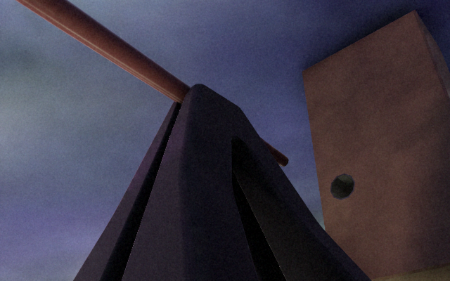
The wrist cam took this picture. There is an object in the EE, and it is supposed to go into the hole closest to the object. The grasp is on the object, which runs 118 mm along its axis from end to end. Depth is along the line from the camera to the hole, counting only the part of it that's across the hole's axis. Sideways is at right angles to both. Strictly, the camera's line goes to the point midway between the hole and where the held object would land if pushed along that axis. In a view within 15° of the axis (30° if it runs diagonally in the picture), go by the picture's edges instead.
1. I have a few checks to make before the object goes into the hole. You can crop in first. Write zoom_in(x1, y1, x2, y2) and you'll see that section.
zoom_in(240, 110, 370, 240)
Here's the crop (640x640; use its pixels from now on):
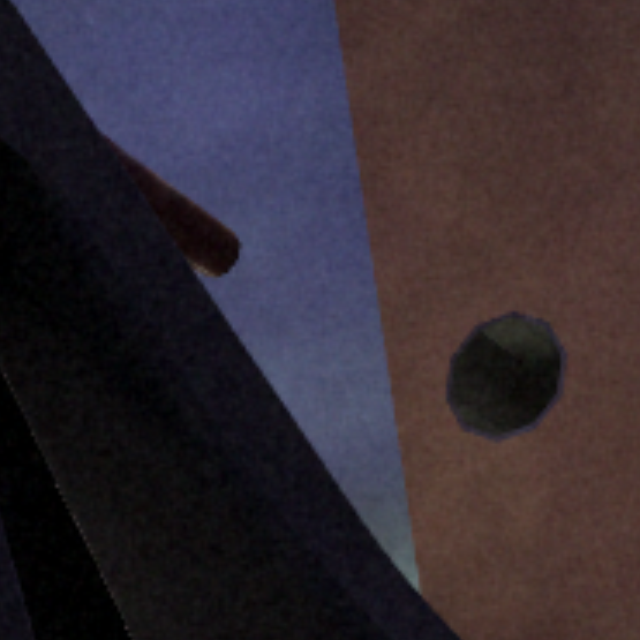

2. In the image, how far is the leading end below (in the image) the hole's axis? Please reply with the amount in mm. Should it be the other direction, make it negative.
+3.7

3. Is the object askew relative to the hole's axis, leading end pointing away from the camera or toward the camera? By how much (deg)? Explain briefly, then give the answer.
If it were straight, the object would be seen about 43° from end-on
It's seen about 47° from end-on
Its back end leans 47 - 43 = 4° away from the camera, so its leading end points toward the camera
Answer: Toward, 4°
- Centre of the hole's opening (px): [505, 375]
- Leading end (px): [220, 254]
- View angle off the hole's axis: 36°
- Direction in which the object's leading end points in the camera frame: [0.69, 0.44, 0.57]
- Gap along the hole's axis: 26.3 mm
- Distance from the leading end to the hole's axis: 3.7 mm
